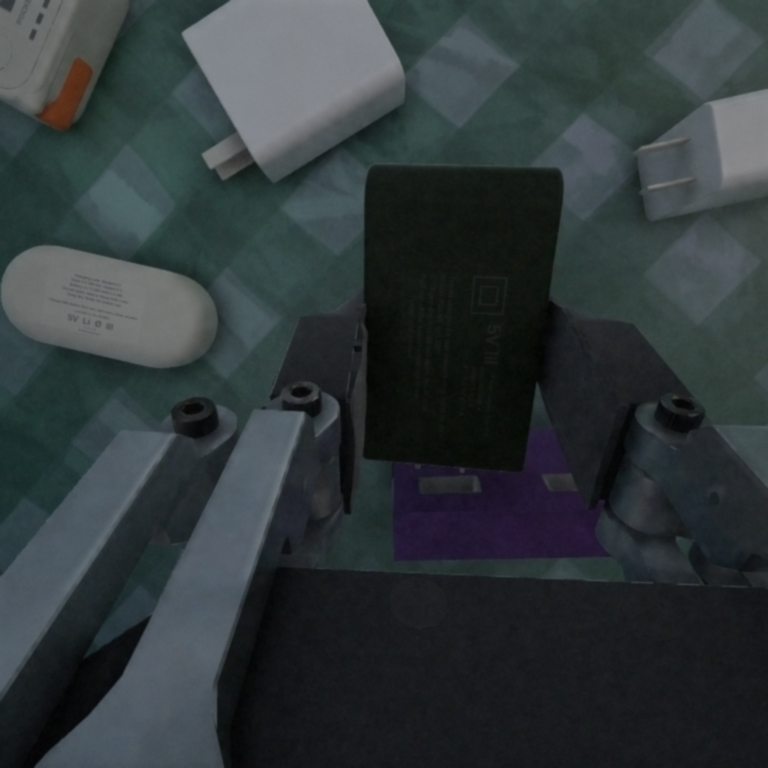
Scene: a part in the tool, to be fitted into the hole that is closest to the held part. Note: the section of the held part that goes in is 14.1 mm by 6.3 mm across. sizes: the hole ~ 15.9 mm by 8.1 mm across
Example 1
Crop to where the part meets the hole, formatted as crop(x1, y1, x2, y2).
crop(320, 260, 600, 540)
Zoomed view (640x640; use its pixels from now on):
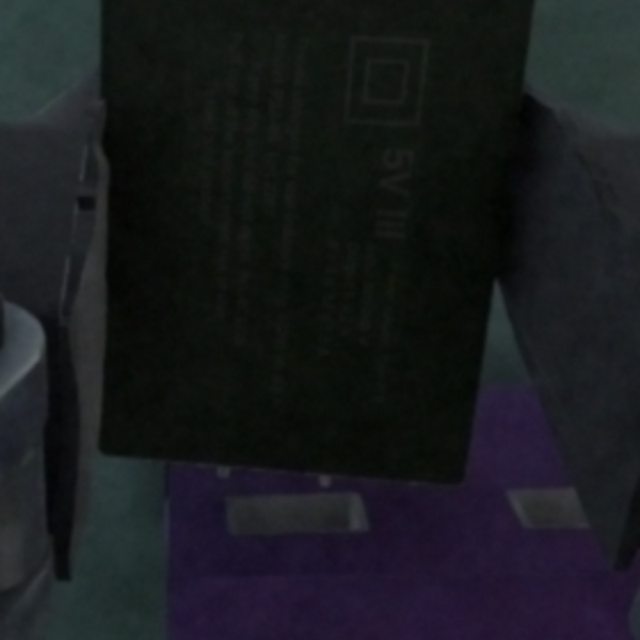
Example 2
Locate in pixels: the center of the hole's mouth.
(295, 513)
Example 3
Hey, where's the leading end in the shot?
(274, 471)
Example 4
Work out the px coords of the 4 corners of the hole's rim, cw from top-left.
(233, 497), (351, 495), (361, 529), (236, 532)
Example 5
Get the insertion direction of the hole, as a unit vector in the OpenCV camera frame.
[0.03, 0.93, 0.37]
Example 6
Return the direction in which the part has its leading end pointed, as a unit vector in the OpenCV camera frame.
[-0.02, 0.93, 0.38]
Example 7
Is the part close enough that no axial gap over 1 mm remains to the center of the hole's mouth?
No
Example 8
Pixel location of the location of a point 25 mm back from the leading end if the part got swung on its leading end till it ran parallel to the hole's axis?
(275, 288)
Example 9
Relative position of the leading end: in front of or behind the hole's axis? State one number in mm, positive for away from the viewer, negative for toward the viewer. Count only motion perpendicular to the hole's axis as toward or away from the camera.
-2.6
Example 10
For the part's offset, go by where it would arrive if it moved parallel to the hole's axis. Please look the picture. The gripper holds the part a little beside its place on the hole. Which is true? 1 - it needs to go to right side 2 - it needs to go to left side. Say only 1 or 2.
1
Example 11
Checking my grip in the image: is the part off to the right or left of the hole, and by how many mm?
Left, 2.8 mm
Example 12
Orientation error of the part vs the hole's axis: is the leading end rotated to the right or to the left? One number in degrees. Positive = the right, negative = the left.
-3
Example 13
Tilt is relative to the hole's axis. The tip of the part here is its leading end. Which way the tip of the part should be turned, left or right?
It should be turned to the right.
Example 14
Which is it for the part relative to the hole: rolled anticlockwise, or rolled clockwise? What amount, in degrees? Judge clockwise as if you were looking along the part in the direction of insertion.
7° clockwise
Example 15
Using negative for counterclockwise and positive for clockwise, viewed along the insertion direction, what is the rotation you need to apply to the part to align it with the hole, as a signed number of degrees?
-7°
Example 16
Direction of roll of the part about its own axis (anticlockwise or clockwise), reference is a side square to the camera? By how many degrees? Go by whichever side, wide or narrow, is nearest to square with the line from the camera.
1° anticlockwise
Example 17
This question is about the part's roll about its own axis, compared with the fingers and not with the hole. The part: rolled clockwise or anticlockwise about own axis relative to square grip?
Clockwise
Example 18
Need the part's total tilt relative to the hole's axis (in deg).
3
